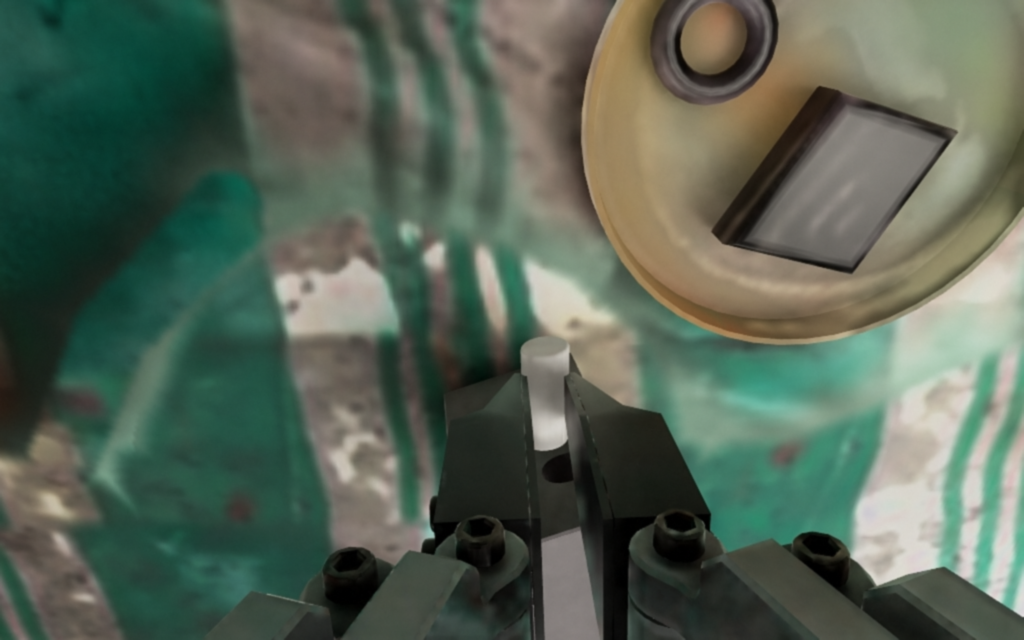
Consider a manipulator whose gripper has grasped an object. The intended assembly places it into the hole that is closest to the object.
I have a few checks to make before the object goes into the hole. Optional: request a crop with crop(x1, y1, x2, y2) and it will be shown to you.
crop(410, 320, 670, 580)
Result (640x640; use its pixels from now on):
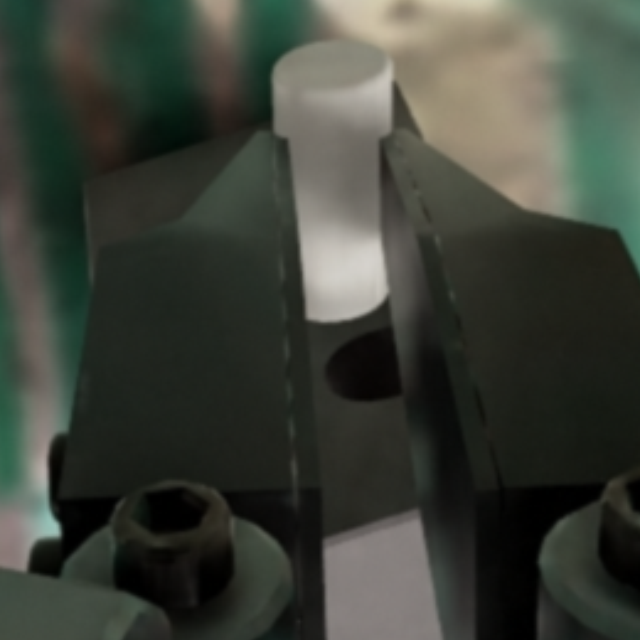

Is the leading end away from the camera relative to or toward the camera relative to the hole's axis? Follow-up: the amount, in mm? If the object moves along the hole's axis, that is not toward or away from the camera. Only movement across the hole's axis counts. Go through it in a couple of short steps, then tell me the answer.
Leading end at (334, 292), hole at (387, 361)
Gap along the axis ≈ 10.2 mm
Pushed straight in, it lands at (364, 385)
Its miss has a component of 16.7 px toward the camera
Scale that way ≈ 7.14 px/mm
Offset = 16.7 / 7.14 = 2.3 mm
Final answer: Toward, 2.3 mm

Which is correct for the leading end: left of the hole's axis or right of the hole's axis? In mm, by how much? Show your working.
Leading end at (334, 292), hole at (387, 361)
Gap along the axis ≈ 10.2 mm
Pushed straight in, it lands at (364, 385)
Its miss has a component of 28.7 px left
Scale that way ≈ 11.35 px/mm
Offset = 28.7 / 11.35 = 2.5 mm
Final answer: Left, 2.5 mm

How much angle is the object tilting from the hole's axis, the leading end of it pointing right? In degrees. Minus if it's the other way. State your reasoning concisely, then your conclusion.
Leading end at (334, 292)
20 mm back along its center line: (319, 87)
If it were straight, that would be at (269, 94)
The difference has a component of 48.9 px right
At about 12.54 px/mm, that's 48.9 / 12.54 = 3.9 mm
Its tail end leans asin(3.9 / 20) = 11° that way, so its leading end points left
Final answer: -11
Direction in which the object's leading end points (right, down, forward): [0.08, 0.89, 0.44]
